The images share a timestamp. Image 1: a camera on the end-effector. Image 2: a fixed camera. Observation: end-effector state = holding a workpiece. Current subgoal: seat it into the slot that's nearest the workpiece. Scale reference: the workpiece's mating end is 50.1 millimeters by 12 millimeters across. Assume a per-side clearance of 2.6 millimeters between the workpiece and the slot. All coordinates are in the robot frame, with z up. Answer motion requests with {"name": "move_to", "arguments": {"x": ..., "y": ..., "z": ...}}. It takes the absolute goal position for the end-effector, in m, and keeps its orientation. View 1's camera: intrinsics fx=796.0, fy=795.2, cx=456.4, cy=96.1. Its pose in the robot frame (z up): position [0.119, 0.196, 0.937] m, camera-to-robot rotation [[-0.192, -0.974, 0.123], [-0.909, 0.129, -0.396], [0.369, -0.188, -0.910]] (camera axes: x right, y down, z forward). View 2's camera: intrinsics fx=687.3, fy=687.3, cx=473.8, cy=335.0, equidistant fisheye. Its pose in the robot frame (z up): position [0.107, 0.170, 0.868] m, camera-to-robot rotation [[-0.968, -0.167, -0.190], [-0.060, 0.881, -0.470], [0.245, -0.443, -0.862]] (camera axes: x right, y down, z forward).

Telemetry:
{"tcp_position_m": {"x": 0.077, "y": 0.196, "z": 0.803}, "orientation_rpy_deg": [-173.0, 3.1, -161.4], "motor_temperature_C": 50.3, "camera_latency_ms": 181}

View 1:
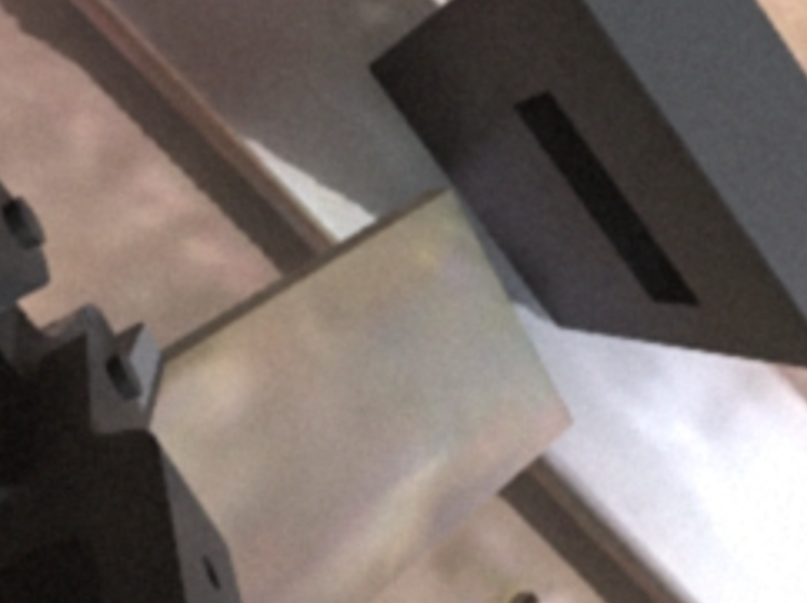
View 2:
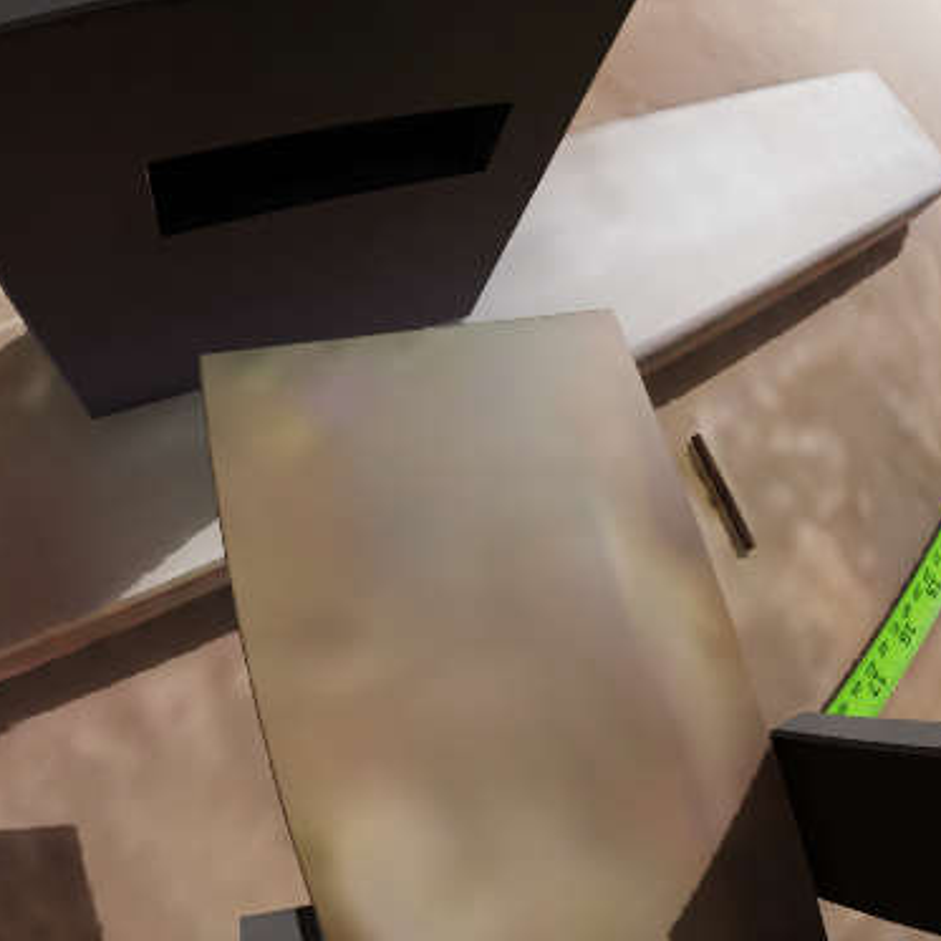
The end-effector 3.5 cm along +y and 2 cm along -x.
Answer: {"name": "move_to", "arguments": {"x": 0.057, "y": 0.231, "z": 0.803}}
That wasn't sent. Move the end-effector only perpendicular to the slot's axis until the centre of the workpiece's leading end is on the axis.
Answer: {"name": "move_to", "arguments": {"x": 0.075, "y": 0.195, "z": 0.797}}
